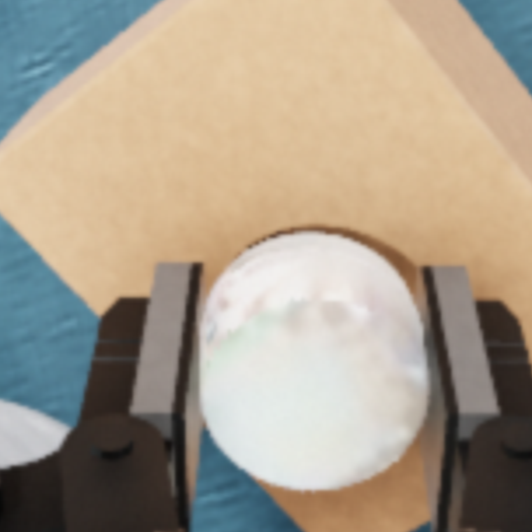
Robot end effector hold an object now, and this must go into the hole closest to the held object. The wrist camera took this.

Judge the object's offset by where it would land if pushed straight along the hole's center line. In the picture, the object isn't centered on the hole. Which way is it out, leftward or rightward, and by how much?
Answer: Leftward, 2.8 mm
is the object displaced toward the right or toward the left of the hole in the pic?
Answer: toward the left
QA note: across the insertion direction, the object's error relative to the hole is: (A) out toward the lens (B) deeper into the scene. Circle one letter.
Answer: A
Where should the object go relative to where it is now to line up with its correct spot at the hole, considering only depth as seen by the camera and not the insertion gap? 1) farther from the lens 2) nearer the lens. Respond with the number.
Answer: 1
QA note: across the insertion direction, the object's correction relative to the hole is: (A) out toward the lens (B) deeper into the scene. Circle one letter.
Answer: B
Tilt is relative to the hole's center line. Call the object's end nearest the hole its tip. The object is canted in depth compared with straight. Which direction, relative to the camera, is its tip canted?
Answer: Away from the camera
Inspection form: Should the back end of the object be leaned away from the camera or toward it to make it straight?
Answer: The back end should be leaned 5.2° away from the camera.
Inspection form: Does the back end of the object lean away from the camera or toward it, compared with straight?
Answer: The back end leans 5.2° toward the camera.
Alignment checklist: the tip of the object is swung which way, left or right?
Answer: left
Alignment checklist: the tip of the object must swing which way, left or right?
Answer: right
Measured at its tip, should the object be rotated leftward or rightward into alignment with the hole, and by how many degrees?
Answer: Rightward, 9.7°
